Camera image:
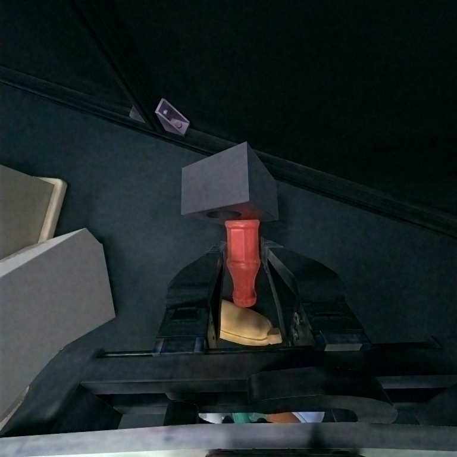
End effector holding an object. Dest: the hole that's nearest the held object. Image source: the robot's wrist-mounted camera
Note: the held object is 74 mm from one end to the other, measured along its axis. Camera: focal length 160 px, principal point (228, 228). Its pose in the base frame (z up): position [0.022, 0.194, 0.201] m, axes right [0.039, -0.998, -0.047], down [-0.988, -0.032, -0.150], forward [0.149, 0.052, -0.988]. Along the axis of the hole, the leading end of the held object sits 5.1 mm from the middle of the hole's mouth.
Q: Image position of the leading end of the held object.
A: (242, 220)
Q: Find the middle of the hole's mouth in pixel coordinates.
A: (223, 215)
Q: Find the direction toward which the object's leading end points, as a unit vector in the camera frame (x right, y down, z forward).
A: [-0.04, -1.00, -0.05]
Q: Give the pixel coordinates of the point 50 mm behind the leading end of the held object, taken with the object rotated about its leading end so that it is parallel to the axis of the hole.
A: (244, 278)
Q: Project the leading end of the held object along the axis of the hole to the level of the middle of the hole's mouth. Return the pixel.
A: (241, 214)
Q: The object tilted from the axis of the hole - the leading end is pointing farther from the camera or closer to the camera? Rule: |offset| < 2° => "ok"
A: Closer
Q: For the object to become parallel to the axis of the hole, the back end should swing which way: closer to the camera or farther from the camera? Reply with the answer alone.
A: Closer
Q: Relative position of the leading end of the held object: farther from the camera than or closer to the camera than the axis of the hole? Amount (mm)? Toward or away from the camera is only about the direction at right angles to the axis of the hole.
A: Can't tell exactly from this view: somewhere between 5 mm closer and 11 mm farther. I'd look again from closer, or from another side.
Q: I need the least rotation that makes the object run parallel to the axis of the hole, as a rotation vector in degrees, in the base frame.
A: [-1, 12, 0]
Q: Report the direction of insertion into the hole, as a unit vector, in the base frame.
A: [1.00, 0.06, 0.00]
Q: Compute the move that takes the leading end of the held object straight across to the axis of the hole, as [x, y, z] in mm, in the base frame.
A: [-1.0, 16.1, -0.2]
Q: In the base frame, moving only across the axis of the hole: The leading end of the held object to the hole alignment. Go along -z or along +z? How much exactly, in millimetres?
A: Unclear from this view: somewhere between 9 mm -z and 7 mm +z. A closer look or another angle would help.
